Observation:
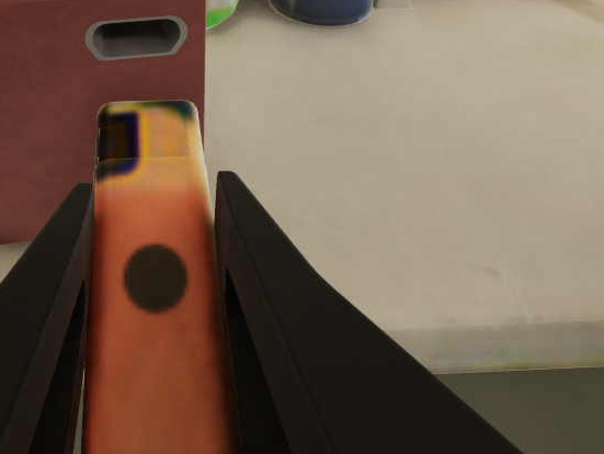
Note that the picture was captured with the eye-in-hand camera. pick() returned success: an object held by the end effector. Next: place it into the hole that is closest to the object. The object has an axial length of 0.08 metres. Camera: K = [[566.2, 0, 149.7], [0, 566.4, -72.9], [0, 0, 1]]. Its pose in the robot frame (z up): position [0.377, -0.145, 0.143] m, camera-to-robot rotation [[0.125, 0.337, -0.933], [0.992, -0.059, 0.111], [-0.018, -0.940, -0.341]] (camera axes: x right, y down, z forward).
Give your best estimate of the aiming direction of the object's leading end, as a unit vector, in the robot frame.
[-0.97, 0.08, 0.25]
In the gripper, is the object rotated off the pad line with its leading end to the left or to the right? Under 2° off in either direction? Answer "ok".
left
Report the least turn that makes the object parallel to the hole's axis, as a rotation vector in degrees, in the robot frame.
[0, -14, 5]
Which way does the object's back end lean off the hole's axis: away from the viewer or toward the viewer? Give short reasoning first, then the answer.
Leading end at (147, 112)
50 mm back along its center line: (159, 387)
If it were straight, that would be at (189, 338)
The difference has a component of 53.2 px away from the viewer
At about 4.55 px/mm, that's 53.2 / 4.55 = 11.7 mm
Its back end leans asin(11.7 / 50) = 14° that way, so its leading end points toward the viewer
Answer: away
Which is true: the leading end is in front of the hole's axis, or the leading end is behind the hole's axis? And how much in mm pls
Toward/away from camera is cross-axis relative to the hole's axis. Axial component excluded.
behind, 3.5 mm
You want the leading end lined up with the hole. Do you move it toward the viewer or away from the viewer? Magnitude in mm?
toward, 3.5 mm
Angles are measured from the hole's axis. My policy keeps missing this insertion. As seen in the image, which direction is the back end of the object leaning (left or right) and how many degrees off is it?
Left, 7 degrees
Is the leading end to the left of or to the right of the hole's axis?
left
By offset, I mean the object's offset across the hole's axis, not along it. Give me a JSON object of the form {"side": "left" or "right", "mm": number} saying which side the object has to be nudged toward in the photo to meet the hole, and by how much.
{"side": "right", "mm": 0.9}
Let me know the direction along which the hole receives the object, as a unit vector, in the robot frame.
[-1.00, 0.00, 0.00]
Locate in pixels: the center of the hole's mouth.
(136, 38)
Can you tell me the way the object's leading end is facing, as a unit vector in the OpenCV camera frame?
[-0.04, -0.56, 0.83]
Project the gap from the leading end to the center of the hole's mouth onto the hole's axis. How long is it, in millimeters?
25.7 mm
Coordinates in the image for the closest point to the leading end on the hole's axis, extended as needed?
(148, 98)
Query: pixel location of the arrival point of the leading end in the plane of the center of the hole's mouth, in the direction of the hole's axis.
(135, 50)
